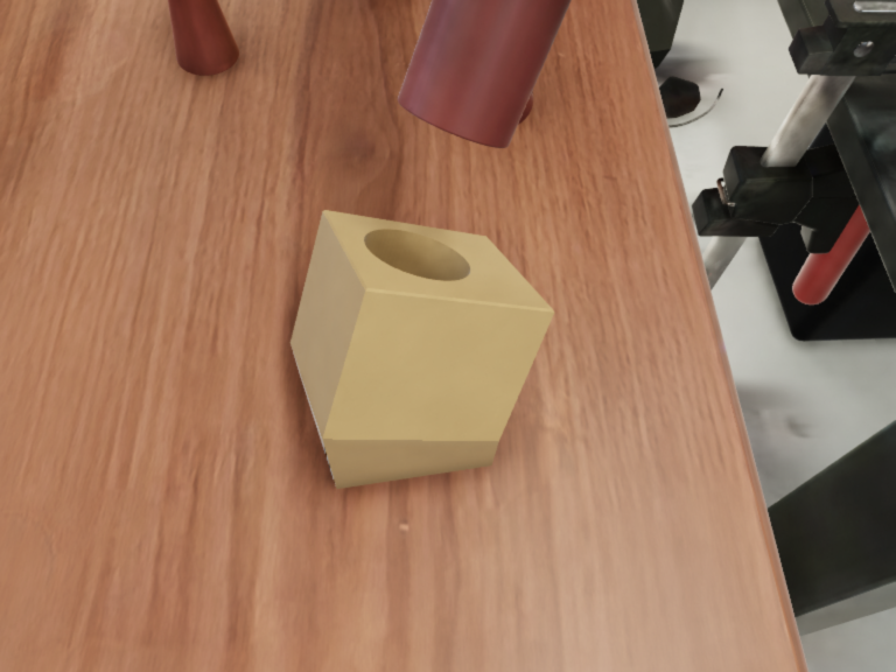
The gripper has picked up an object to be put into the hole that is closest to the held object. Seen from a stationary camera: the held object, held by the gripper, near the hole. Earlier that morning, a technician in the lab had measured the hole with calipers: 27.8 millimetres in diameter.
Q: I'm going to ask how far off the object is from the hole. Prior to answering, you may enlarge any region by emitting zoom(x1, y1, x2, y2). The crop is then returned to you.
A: zoom(120, 0, 620, 500)
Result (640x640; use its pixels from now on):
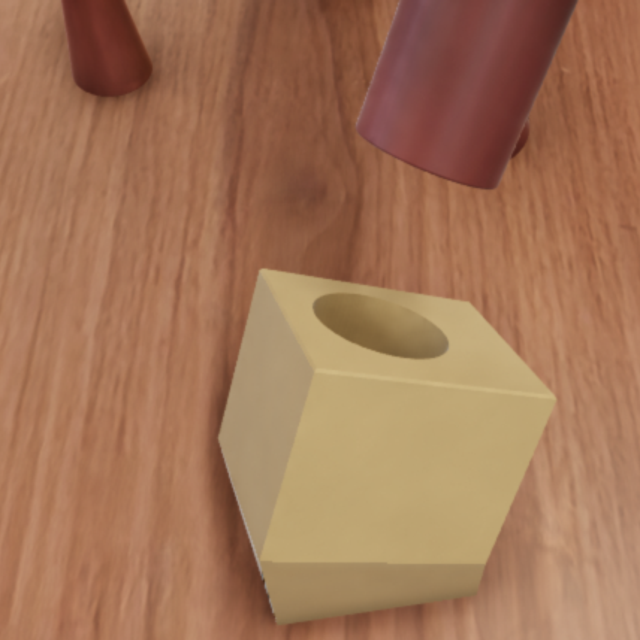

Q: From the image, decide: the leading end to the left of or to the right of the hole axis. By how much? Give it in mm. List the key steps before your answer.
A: Leading end at (427, 157), hole at (381, 324)
Gap along the axis ≈ 34.0 mm
Pushed straight in, it lands at (372, 329)
Its miss has a component of 7.2 px left
Scale that way ≈ 5.17 px/mm
Offset = 7.2 / 5.17 = 1.4 mm
=> left, 1.4 mm

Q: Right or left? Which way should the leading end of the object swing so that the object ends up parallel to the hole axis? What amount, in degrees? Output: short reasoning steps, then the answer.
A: Leading end at (427, 157)
20 mm back along its center line: (471, 43)
If it were straight, that would be at (463, 40)
The difference has a component of 8.1 px right
At about 6.04 px/mm, that's 8.1 / 6.04 = 1.3 mm
Its tail end leans asin(1.3 / 20) = 4° that way, so its leading end points left
=> right, 4°

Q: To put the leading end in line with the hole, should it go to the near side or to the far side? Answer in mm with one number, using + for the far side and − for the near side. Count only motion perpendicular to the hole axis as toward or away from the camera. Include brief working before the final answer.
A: Leading end at (427, 157), hole at (381, 324)
Gap along the axis ≈ 34.0 mm
Pushed straight in, it lands at (372, 329)
Its miss has a component of 7.3 px to the near side
Scale that way ≈ 1.89 px/mm
Offset = 7.3 / 1.89 = 3.9 mm
=> 3.9
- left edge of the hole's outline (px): (313, 302)
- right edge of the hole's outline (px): (449, 346)
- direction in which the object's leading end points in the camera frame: [-0.37, 0.83, 0.42]
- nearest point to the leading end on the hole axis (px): (435, 156)
